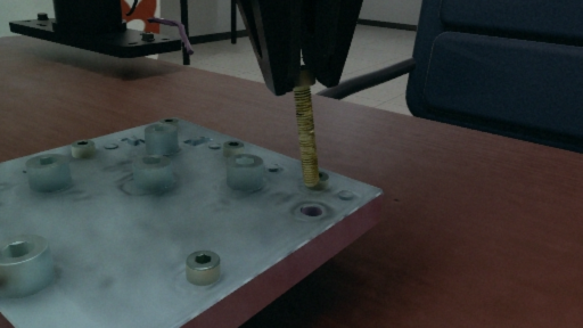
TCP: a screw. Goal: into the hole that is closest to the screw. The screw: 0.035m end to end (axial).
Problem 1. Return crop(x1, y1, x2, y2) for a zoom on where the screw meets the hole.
crop(260, 80, 420, 240)
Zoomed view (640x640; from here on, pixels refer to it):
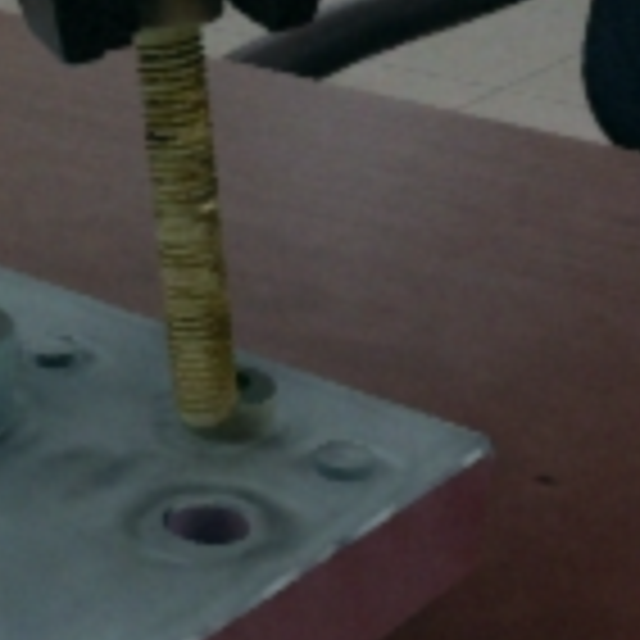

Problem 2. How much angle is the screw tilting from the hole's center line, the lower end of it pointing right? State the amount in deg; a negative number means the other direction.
+9

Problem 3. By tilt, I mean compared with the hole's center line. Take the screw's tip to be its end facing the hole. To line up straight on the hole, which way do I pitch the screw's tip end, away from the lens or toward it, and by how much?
Away from the lens, 2°
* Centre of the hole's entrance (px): (209, 521)
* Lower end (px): (208, 416)
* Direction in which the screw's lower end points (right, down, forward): [0.11, 0.93, 0.34]
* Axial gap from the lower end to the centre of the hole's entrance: 9.2 mm
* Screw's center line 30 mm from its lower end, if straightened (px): (234, 23)
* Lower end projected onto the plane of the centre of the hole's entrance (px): (201, 524)
